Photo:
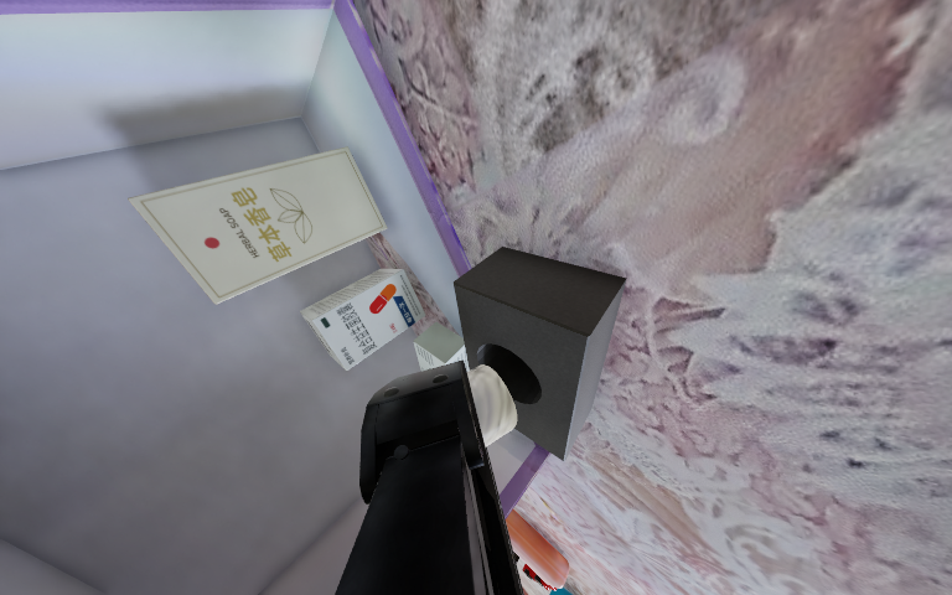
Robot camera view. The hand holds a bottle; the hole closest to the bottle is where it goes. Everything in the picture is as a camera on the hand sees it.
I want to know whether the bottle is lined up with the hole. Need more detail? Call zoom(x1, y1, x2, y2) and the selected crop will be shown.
zoom(440, 310, 570, 440)
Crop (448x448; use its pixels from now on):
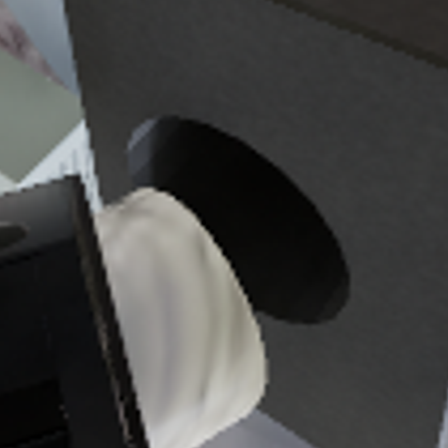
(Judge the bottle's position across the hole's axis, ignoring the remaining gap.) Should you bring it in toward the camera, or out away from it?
In toward the camera
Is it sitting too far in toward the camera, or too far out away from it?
Too far out away from it
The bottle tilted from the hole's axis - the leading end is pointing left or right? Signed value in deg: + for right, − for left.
20
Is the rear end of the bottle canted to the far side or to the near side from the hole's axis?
Far side
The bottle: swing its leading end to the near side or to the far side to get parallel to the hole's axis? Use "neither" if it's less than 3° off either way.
Far side
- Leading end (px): [204, 288]
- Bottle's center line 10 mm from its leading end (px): [139, 326]
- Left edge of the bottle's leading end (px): [148, 190]
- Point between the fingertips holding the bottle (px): [14, 338]
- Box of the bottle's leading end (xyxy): [146, 185, 274, 396]
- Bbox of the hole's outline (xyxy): [126, 117, 349, 323]
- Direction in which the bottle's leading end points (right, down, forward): [0.86, -0.34, 0.38]
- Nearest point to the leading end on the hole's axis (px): [193, 268]
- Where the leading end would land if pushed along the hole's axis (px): [241, 242]
